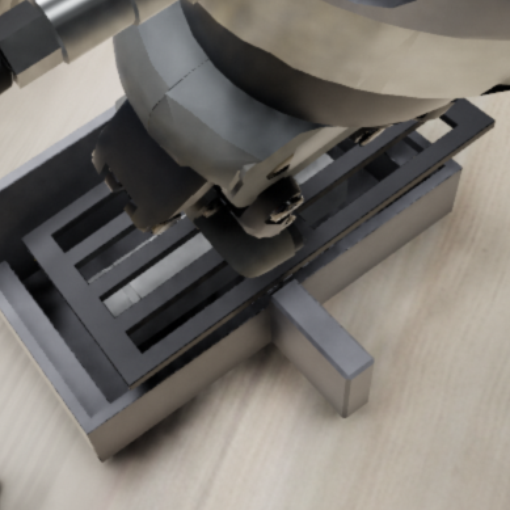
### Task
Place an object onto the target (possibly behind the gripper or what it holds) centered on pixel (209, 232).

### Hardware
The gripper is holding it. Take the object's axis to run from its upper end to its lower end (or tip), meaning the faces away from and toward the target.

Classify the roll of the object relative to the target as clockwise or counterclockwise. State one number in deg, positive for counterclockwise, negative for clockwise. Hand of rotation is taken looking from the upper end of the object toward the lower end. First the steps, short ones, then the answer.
Across its lower end, its midline runs from [73, 312] to [415, 69]
Matched to the target, that would run from [75, 314] to [413, 67]
So it's rolled about 1° clockwise
So: -1
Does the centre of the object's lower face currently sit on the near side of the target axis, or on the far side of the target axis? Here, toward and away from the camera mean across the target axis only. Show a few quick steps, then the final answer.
Lower end at [248, 188], target at [209, 232]
Gap along the axis ≈ 14.9 mm
Pushed straight on, it lands at [250, 214]
Its miss has a component of 14.5 px to the far side
Scale that way ≈ 2.67 px/mm
Offset = 14.5 / 2.67 = 5.4 mm
So: far side
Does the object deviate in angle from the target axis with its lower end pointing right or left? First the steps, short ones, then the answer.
Lower end at [248, 188]
10 mm back along its center line: [245, 169]
If it were straight, that would be at [247, 169]
The difference has a component of 2.1 px left
At about 3.45 px/mm, that's 2.1 / 3.45 = 0.6 mm
Its upper end leans asin(0.6 / 10) = 3° that way, so its lower end points right
So: right
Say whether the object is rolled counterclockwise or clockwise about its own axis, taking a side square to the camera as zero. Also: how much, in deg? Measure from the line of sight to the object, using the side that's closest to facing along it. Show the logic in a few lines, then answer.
Across its lower end, its midline runs from [73, 312] to [415, 69]
Square to the camera, that would run from [42, 225] to [476, 146]
So it's rolled about 30° counterclockwise
So: counterclockwise, 30°
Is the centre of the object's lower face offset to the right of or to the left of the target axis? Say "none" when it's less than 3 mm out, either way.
right
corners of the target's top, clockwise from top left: [110, 262], [262, 159], [309, 202], [151, 312]
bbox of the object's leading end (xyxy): [22, 18, 494, 391]
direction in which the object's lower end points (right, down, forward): [0.28, 0.55, 0.79]
